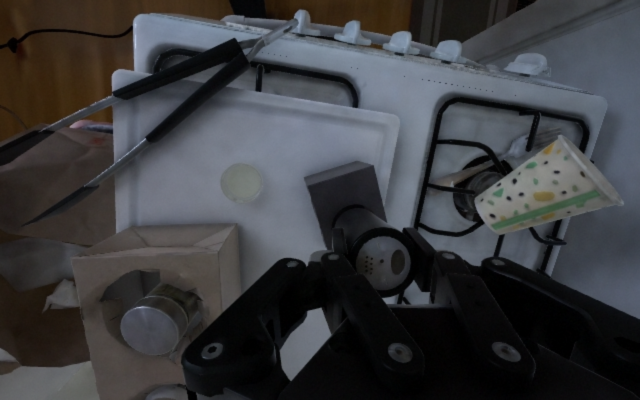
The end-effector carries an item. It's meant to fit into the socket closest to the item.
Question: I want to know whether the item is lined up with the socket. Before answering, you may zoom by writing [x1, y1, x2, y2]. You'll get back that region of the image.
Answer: [240, 190, 430, 380]
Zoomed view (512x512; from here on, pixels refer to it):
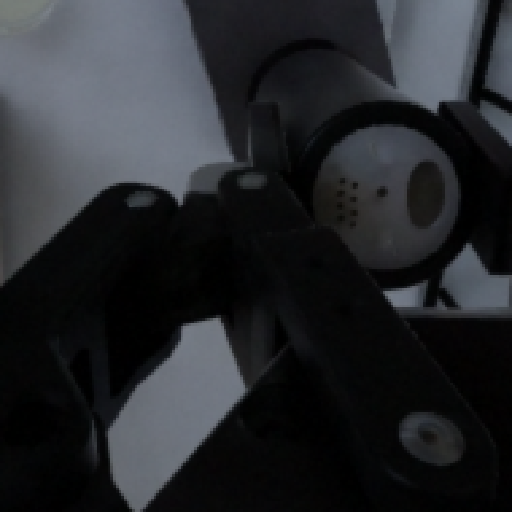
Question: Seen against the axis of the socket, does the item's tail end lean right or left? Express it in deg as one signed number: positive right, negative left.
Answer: -7
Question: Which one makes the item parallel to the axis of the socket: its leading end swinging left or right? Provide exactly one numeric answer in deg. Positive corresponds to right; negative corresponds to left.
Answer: -7
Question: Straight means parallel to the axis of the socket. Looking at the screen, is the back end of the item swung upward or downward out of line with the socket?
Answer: upward
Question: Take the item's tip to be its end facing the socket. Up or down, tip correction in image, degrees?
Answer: Up 9°
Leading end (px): [316, 110]
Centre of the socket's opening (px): [309, 101]
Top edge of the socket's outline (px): [311, 38]
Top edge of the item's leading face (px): [317, 48]
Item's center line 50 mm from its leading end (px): [343, 148]
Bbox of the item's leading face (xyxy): [253, 48, 379, 172]
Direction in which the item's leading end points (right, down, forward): [0.01, -0.07, 1.00]
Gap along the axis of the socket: 1.42 cm
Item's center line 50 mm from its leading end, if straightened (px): [367, 177]
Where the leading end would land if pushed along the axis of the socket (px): [305, 97]
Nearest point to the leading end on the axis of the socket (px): [320, 115]
